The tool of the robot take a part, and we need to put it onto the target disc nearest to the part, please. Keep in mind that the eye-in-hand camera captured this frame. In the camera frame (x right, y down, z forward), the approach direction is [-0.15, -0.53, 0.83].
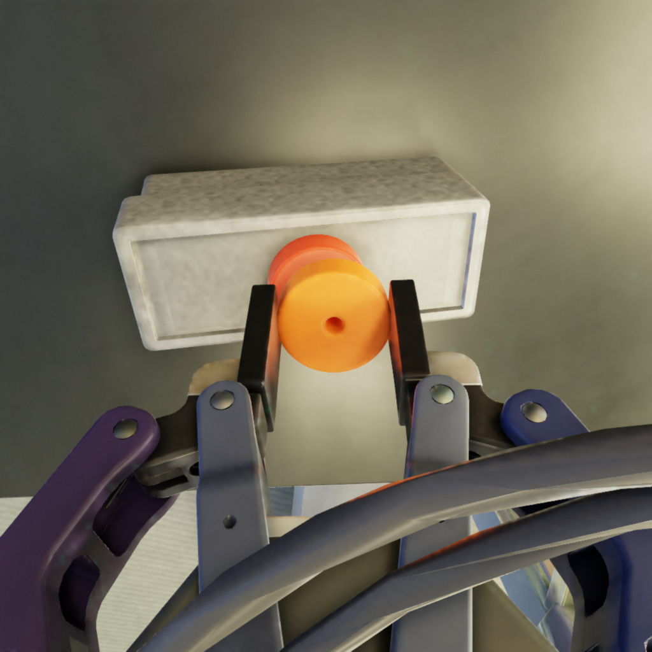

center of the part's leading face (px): [333, 308]
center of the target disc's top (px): [319, 294]
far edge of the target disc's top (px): [332, 334]
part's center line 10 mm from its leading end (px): [334, 323]
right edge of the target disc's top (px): [368, 279]
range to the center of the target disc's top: 16.7 cm

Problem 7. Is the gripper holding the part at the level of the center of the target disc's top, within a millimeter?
no
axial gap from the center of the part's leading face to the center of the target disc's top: 13 mm
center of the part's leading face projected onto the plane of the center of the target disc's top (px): [327, 289]

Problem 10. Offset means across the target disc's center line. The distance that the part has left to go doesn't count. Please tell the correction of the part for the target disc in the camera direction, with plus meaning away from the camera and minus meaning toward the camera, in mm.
+1 mm

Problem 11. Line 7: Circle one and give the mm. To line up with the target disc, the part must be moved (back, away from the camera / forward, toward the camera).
Back, away from the camera, 1 mm

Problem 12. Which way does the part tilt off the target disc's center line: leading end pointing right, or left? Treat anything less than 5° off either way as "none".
right

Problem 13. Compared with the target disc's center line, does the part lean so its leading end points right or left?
right

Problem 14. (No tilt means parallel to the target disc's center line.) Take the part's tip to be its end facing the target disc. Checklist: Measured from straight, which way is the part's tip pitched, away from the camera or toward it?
The tip is pitched 5° away from the camera.

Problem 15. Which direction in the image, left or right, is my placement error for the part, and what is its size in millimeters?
Right, 3 mm

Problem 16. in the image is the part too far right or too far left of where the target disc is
too far right
